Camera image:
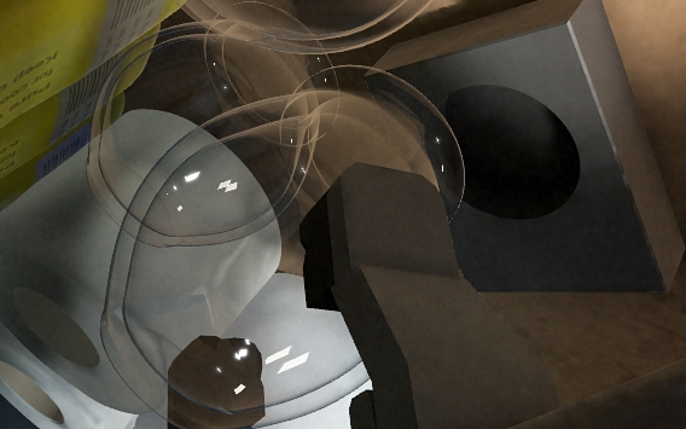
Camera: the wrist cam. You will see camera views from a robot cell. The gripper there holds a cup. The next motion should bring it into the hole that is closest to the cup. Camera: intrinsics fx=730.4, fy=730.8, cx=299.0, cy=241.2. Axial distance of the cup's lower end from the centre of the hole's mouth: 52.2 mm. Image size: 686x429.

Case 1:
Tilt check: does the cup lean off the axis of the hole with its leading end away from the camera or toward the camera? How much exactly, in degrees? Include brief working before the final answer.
If it were straight, the cup would be seen about 47° from end-on
It's seen about 42° from end-on
Its rear end leans 47 - 42 = 5° toward the camera, so its leading end points away from the camera
Answer: Away, 5°
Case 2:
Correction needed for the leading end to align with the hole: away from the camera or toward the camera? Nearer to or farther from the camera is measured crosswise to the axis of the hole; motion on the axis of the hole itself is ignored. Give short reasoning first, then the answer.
Leading end at [374, 154], hole at [498, 156]
Gap along the axis ≈ 52.2 mm
Pushed straight in, it lands at [465, 47]
Its miss has a component of 68.9 px toward the camera
Scale that way ≈ 2.84 px/mm
Offset = 68.9 / 2.84 = 24.3 mm
Answer: Away
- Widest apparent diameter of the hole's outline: 163 px
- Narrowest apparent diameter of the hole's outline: 124 px
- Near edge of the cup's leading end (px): [418, 85]
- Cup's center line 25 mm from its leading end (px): [319, 212]
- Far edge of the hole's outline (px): [460, 199]
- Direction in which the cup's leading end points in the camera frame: [0.53, -0.57, 0.63]
